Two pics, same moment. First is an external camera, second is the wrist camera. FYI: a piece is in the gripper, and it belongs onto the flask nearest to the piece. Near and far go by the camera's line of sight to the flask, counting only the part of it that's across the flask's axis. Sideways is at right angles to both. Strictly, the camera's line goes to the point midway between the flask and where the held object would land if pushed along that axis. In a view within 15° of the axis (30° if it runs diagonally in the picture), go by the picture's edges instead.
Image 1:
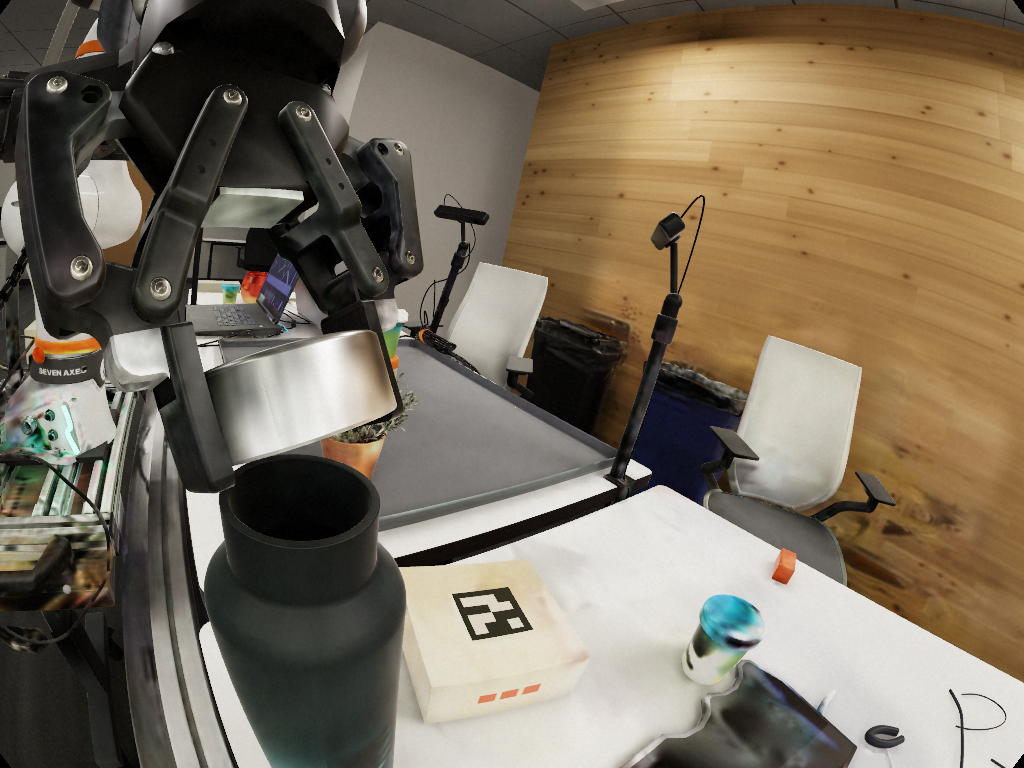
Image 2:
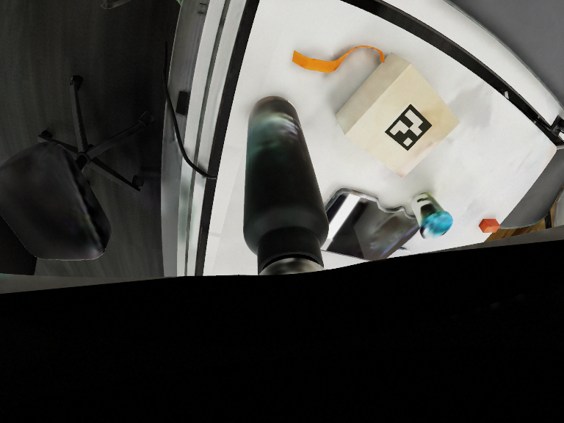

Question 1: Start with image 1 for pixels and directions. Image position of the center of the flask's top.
(299, 493)
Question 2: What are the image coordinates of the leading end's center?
(301, 436)
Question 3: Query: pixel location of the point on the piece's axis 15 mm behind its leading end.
(285, 383)
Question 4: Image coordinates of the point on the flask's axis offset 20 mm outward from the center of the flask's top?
(299, 431)
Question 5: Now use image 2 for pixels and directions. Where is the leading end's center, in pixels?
(294, 294)
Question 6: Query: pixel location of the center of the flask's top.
(291, 271)
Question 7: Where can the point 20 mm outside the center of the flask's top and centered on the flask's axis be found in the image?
(293, 295)
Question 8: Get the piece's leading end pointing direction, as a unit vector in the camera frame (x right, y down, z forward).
[0.03, -0.27, 0.96]
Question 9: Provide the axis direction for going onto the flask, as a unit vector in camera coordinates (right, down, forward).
[-0.07, -0.69, 0.72]
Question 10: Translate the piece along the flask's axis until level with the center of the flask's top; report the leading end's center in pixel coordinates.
(291, 272)
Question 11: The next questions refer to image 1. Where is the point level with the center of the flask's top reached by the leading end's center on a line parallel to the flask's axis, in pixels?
(301, 493)
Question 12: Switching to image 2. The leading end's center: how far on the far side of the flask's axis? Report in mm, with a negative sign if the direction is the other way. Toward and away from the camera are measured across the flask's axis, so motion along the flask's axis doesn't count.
+0.3
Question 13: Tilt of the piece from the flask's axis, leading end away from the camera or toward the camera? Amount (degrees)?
Away, 29°
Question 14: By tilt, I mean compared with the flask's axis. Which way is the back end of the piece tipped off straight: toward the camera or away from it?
The back end is tipped toward the camera.
